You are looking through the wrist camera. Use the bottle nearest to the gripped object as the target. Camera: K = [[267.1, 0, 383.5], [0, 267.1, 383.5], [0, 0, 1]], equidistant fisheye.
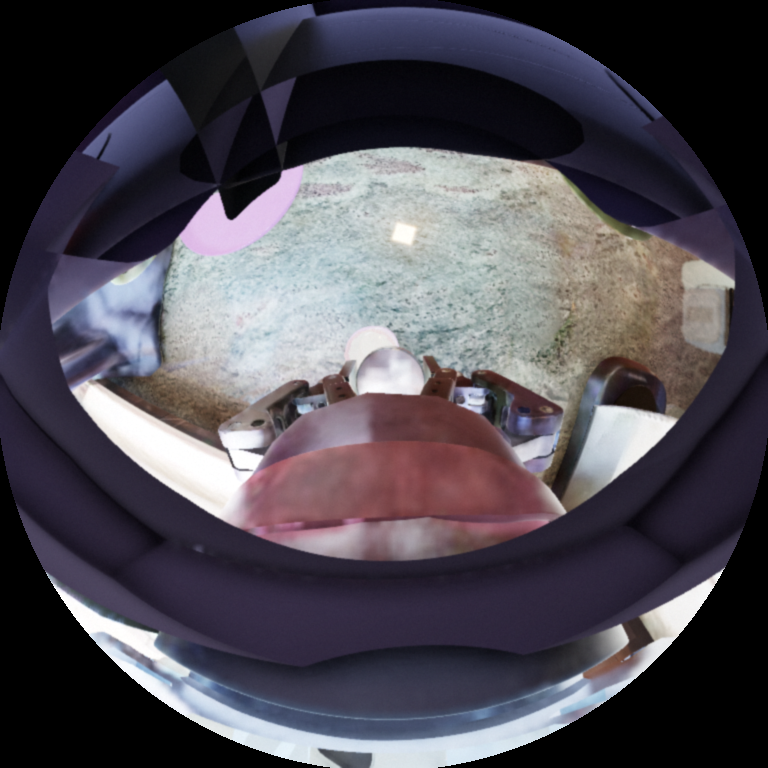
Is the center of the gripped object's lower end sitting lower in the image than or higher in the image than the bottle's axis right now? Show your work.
Leading end at [390, 378], bottle at [370, 356]
Gap along the axis ≈ 12.7 mm
Pushed straight on, it lands at [390, 375]
Its miss has a component of 18.9 px toward the bottom of the picture
Scale that way ≈ 1.37 px/mm
Offset = 18.9 / 1.37 = 13.8 mm
Answer: Lower
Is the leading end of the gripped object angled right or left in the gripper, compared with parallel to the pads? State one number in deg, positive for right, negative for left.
1
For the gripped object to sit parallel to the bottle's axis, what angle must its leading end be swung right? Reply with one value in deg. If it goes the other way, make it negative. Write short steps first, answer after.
Leading end at [390, 378]
10 mm back along its center line: [390, 381]
If it were straight, that would be at [390, 381]
The difference has a component of 0.1 px left
At about 1.56 px/mm, that's 0.1 / 1.56 = 0.1 mm
Its rear end leans asin(0.1 / 10) = 1° that way, so its leading end points right
Answer: -1
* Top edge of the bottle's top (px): [370, 329]
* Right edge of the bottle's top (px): [397, 356]
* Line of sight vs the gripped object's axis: 11 degrees
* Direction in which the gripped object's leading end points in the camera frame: [0.04, -0.21, 0.98]
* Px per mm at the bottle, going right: 1.4
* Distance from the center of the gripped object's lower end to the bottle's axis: 20.1 mm
